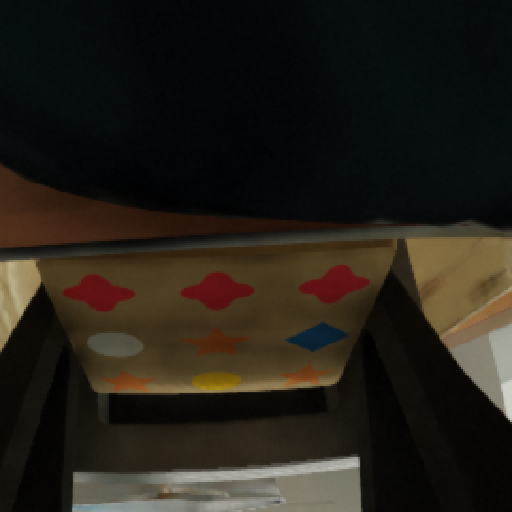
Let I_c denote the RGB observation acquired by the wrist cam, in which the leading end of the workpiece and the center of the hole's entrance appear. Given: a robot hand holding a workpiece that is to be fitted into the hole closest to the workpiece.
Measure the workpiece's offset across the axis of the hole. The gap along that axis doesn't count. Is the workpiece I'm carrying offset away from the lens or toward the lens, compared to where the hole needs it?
It's offset away from the lens.

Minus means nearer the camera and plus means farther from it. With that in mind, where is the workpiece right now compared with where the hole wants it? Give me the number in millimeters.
+3.1 mm

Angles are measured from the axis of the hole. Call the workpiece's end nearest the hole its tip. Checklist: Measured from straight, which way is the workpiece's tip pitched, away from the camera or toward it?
The tip is pitched 7° toward the camera.

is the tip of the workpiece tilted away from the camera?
no
